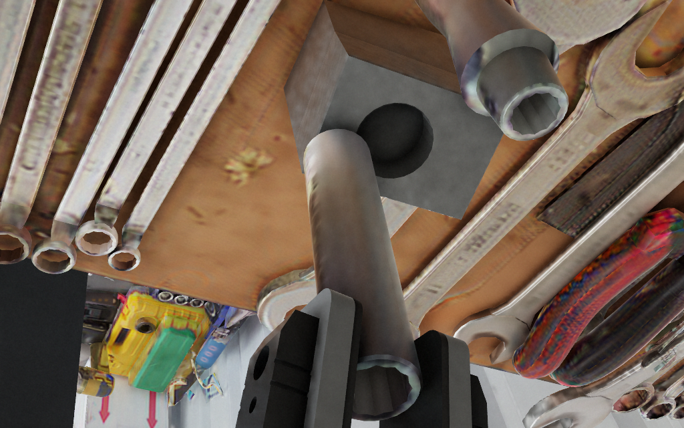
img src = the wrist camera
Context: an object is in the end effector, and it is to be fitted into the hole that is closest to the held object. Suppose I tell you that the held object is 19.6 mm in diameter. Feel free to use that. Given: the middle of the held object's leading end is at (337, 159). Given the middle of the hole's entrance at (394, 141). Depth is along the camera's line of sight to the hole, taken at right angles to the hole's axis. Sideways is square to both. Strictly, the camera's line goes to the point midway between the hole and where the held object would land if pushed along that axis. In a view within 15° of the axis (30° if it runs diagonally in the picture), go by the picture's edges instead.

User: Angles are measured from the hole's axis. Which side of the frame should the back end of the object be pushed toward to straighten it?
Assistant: Right
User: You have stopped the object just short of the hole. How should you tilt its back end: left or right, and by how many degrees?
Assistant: Right, 5°
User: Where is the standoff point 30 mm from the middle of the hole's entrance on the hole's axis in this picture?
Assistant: (418, 184)
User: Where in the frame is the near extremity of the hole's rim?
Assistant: (379, 106)
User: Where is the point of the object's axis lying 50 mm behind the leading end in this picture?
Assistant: (354, 266)
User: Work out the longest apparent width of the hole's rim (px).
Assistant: 81 px
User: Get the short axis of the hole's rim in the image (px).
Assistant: 73 px
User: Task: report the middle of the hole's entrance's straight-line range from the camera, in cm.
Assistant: 20.6 cm
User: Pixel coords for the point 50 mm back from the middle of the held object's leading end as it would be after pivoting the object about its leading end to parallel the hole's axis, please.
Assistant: (365, 243)
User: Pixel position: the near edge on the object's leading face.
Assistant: (323, 131)
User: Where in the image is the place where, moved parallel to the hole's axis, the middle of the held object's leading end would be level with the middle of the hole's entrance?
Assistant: (336, 157)
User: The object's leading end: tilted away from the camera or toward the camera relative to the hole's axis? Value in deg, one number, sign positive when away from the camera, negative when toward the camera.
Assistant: -6
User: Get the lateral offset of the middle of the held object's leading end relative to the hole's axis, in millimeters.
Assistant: 17.6 mm
